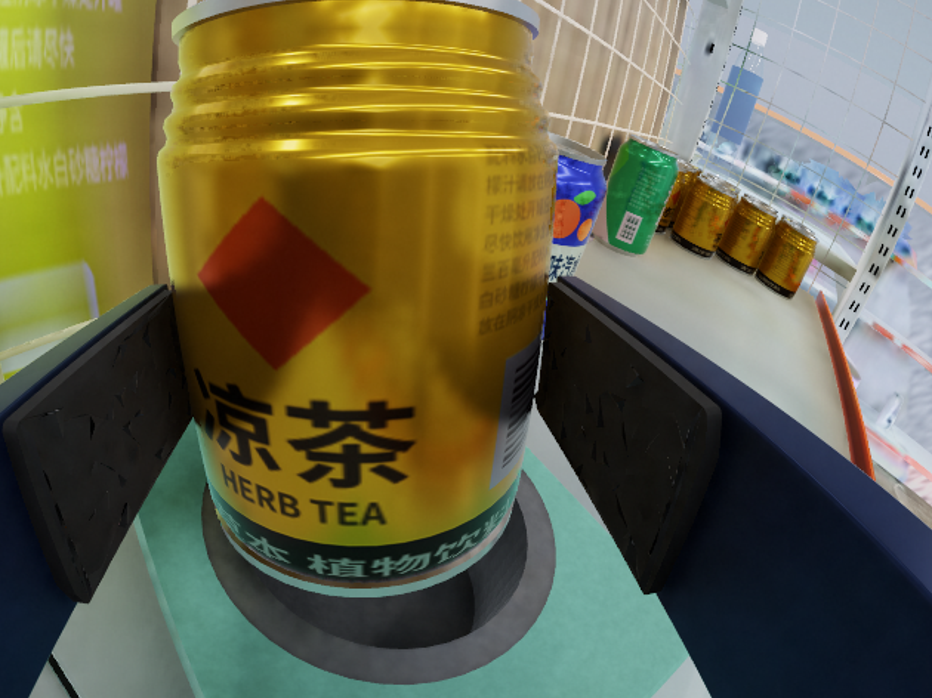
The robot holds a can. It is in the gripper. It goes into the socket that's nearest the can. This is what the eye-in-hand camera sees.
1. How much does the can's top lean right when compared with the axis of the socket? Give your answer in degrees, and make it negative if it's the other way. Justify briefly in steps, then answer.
Lower end at (364, 480)
50 mm back along its center line: (359, 255)
If it were straight, that would be at (422, 279)
The difference has a component of 71.5 px left
At about 5.91 px/mm, that's 71.5 / 5.91 = 12.1 mm
Its top leans asin(12.1 / 50) = 14° that way, so its lower end points right
So: -14

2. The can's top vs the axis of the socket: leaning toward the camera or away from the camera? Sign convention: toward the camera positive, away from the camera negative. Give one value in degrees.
-7

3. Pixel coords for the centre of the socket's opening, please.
(388, 510)

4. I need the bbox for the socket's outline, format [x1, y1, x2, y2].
[235, 408, 526, 648]

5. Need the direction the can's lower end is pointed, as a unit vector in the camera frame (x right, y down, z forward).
[0.01, 0.91, 0.41]

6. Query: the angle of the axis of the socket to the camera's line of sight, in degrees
39 degrees

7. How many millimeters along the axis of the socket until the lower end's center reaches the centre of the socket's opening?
9.5 mm

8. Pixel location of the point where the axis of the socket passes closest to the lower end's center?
(397, 485)

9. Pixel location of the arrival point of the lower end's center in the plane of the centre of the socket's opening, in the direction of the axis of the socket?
(356, 506)
